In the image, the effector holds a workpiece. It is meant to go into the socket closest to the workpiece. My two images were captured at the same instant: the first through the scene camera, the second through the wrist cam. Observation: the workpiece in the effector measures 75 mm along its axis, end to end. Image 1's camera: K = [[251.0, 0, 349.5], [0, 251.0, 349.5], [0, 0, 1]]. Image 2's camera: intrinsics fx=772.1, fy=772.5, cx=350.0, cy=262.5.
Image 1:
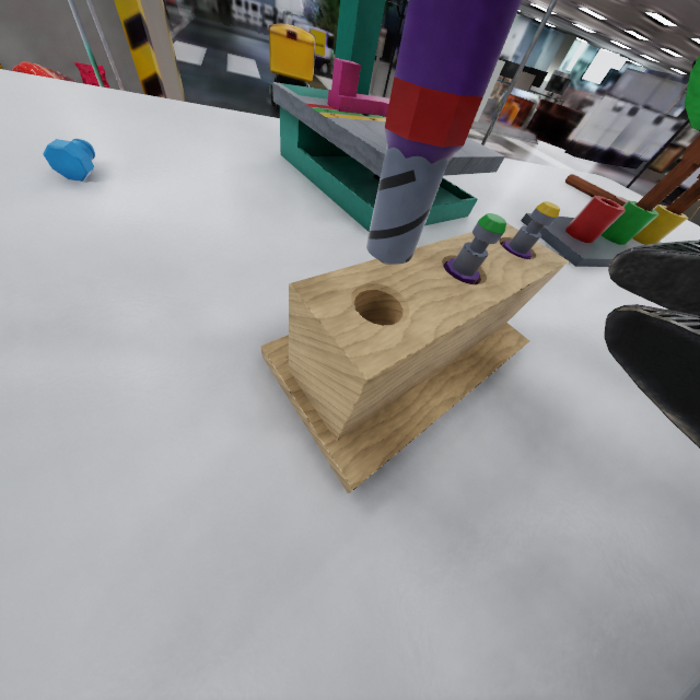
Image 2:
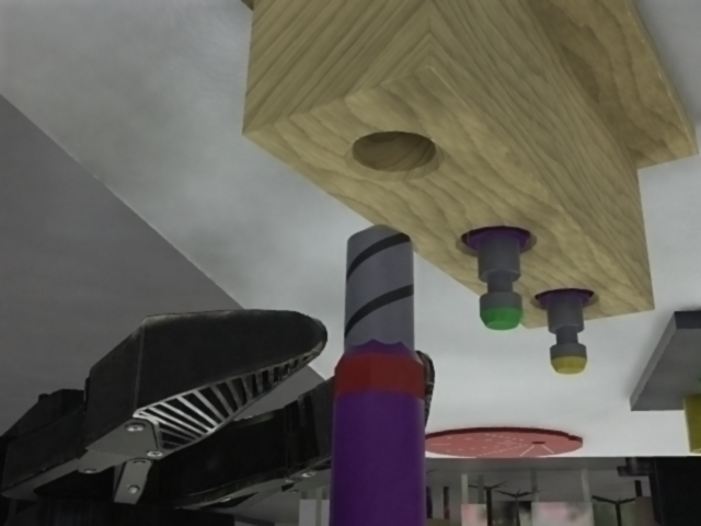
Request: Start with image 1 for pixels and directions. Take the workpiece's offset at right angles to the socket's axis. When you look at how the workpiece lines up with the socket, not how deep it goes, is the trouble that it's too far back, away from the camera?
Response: No

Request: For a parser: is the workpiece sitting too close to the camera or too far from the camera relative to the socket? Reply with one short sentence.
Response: It is too close to the camera.

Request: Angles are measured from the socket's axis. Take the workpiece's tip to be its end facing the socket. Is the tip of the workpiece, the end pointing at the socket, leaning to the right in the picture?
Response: Yes

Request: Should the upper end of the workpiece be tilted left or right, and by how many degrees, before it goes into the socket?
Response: Right, 3 degrees

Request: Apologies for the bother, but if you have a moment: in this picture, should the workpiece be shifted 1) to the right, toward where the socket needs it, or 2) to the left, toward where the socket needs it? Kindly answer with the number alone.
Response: 1

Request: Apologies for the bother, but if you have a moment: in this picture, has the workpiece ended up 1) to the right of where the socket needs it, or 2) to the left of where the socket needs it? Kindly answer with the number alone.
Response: 2

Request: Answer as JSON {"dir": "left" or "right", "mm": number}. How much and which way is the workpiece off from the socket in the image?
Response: {"dir": "left", "mm": 2.7}
